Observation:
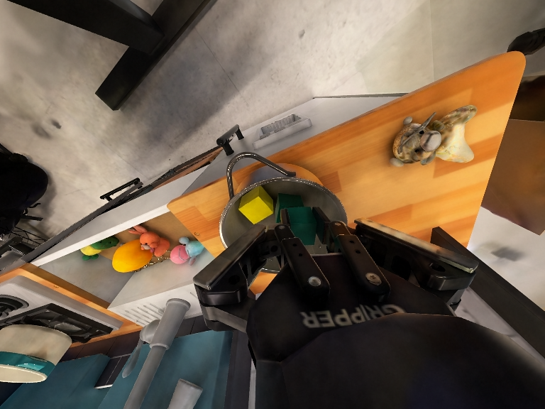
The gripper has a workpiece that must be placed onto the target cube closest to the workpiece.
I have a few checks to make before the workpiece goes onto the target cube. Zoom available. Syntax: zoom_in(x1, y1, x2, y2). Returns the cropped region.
zoom_in(240, 150, 340, 250)
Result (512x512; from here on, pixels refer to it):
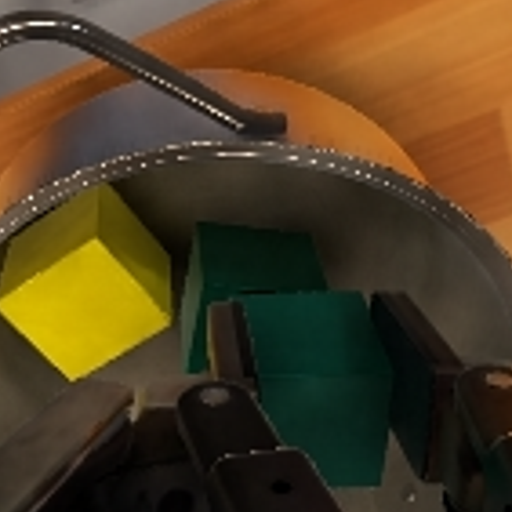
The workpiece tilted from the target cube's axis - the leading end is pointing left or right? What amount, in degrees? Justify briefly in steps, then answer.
Leading end at (289, 347)
20 mm back along its center line: (306, 405)
If it were straight, that would be at (304, 407)
The difference has a component of 3.1 px right
At about 4.97 px/mm, that's 3.1 / 4.97 = 0.6 mm
Its rear end leans asin(0.6 / 20) = 2° that way, so its leading end points left
Final answer: 2 deg left
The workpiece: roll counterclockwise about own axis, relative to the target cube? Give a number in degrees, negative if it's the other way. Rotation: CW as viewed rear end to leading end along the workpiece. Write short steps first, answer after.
Across its leading end, its midline runs from (224, 350) to (355, 345)
Matched to the target cube, that would run from (225, 341) to (353, 353)
So it's rolled about 9° counterclockwise
Final answer: 9
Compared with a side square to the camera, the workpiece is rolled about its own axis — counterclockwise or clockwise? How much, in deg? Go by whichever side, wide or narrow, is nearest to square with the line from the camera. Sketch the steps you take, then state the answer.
Across its leading end, its midline runs from (224, 350) to (355, 345)
Square to the camera, that would run from (226, 364) to (354, 329)
So it's rolled about 17° clockwise
Final answer: 17 deg clockwise
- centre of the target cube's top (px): (256, 343)
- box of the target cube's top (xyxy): [182, 283, 334, 398]
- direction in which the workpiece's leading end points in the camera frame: [-0.04, -0.51, 0.86]
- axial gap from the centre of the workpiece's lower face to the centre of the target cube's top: 4.4 mm
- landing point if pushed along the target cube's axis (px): (287, 335)
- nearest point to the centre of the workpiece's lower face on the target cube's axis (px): (258, 355)
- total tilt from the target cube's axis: 3 deg
